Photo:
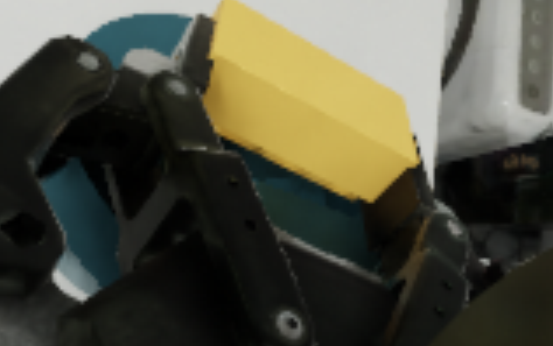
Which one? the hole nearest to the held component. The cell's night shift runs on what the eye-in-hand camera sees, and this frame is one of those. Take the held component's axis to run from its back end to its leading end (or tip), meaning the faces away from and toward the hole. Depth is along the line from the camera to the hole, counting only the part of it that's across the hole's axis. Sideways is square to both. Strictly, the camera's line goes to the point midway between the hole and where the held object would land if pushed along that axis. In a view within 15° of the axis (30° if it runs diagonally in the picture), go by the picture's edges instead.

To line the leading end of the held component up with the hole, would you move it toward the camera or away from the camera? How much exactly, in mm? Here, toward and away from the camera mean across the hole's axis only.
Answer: Away, 2 mm

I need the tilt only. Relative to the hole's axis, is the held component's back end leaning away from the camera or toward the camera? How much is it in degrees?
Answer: 0°

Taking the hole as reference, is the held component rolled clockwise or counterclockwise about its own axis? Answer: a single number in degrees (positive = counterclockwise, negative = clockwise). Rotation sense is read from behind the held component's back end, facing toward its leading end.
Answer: -6

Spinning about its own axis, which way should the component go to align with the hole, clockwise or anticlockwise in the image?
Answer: It should go anticlockwise.

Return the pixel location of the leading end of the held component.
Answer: [275, 133]

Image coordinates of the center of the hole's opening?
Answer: [266, 146]

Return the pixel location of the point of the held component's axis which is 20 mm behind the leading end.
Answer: [313, 86]

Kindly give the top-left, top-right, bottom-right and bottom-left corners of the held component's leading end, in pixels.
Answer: [193, 63], [352, 147], [357, 204], [179, 116]

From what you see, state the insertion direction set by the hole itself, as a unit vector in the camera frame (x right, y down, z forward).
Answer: [-0.53, 0.66, 0.53]

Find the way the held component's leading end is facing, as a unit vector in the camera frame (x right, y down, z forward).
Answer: [-0.53, 0.65, 0.54]

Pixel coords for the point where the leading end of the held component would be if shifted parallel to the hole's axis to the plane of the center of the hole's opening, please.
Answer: [263, 147]

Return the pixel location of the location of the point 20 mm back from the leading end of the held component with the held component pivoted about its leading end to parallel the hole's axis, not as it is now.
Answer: [312, 86]
